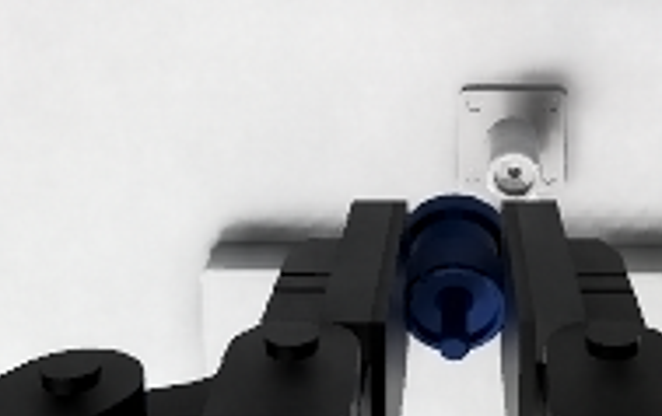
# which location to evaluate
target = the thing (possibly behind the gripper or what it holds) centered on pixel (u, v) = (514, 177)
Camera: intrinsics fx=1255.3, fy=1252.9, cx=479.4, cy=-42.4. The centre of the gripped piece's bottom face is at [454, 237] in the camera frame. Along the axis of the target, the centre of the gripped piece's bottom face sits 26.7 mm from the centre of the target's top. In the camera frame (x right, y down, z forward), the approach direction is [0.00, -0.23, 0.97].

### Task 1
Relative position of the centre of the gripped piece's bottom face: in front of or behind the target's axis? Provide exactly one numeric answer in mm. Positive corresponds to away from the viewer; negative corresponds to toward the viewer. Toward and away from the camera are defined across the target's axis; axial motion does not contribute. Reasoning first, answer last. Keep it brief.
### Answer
Leading end at [454, 237], target at [514, 177]
Gap along the axis ≈ 26.7 mm
Pushed straight on, it lands at [457, 158]
Its miss has a component of 20.3 px toward the viewer
Scale that way ≈ 6.17 px/mm
Offset = 20.3 / 6.17 = 3.3 mm
So: -3.3
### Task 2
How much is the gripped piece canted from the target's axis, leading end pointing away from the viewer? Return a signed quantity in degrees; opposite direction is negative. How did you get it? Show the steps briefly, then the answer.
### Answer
If it were straight, the gripped piece would be seen about 26° from end-on
It's seen about 35° from end-on
Its rear end leans 35 - 26 = 9° away from the viewer, so its leading end points toward the viewer
So: -9
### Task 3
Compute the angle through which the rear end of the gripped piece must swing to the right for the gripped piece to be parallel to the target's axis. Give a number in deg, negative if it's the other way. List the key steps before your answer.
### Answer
Leading end at [454, 237]
20 mm back along its center line: [454, 340]
If it were straight, that would be at [451, 315]
The difference has a component of 1.7 px to the right
At about 8.69 px/mm, that's 1.7 / 8.69 = 0.2 mm
Its rear end leans asin(0.2 / 20) = 1° that way, so its leading end points to the left
So: -1
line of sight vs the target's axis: 23 degrees
